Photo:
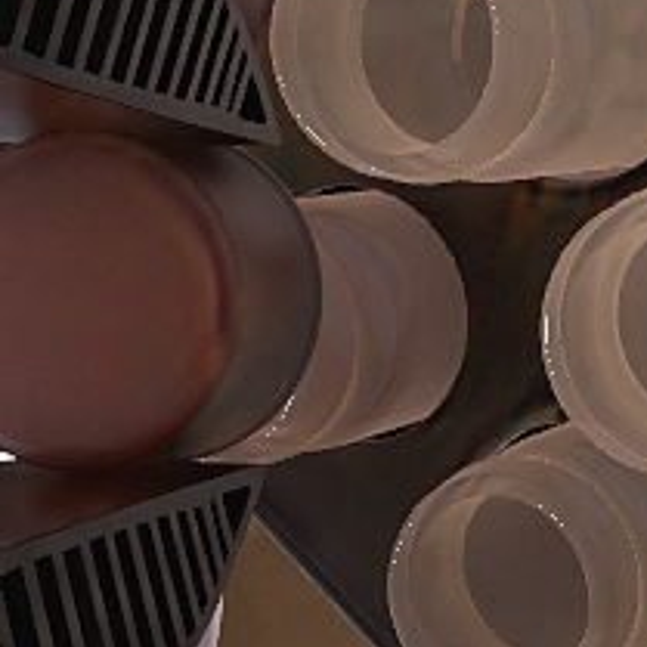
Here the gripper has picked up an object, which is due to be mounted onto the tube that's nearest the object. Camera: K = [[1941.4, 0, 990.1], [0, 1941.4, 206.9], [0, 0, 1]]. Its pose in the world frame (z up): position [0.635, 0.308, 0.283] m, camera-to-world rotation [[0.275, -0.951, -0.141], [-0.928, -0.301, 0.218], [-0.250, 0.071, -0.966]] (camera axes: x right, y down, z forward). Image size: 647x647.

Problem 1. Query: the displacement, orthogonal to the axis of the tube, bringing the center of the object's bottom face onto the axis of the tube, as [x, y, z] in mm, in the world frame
[-11.1, 8.9, 0.0]

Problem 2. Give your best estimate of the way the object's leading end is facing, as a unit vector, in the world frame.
[-0.12, 0.10, -0.99]

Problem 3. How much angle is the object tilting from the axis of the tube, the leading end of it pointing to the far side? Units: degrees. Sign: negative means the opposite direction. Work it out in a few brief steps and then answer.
Leading end at (168, 295)
10 mm back along its center line: (106, 299)
If it were straight, that would be at (93, 309)
The difference has a component of 13.7 px to the near side
At about 9.63 px/mm, that's 13.7 / 9.63 = 1.4 mm
Its tail end leans asin(1.4 / 10) = 8° that way, so its leading end points to the far side
Final answer: 8

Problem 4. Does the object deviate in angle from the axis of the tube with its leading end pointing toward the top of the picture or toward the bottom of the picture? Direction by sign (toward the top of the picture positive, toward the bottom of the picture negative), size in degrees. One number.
-4

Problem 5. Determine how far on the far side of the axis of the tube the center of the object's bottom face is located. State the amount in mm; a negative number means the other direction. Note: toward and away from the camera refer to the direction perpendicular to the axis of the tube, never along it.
-13.1

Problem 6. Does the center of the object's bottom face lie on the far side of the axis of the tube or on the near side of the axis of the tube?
near side

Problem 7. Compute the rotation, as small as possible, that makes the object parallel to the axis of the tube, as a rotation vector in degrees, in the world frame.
[-6, -7, 0]

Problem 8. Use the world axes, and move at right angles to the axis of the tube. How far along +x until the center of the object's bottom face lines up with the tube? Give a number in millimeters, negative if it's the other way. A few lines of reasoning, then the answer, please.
Move toward the bottom of the picture ≈ 5.6 mm, along [-0.88, -0.47, 0.00]
Move to the far side ≈ 13.1 mm, along [-0.47, 0.88, 0.00]
x: 5.6 × -0.88 + 13.1 × -0.47 = -11.1 mm
Final answer: -11.1

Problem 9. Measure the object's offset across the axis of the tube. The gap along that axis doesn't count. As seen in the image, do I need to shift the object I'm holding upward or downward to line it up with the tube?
downward
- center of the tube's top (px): (201, 347)
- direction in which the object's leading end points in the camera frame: [0.12, 0.02, 0.99]

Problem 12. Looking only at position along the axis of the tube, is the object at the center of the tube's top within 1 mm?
no
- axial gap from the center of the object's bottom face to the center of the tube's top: 20.2 mm
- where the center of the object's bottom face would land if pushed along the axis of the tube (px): (297, 273)
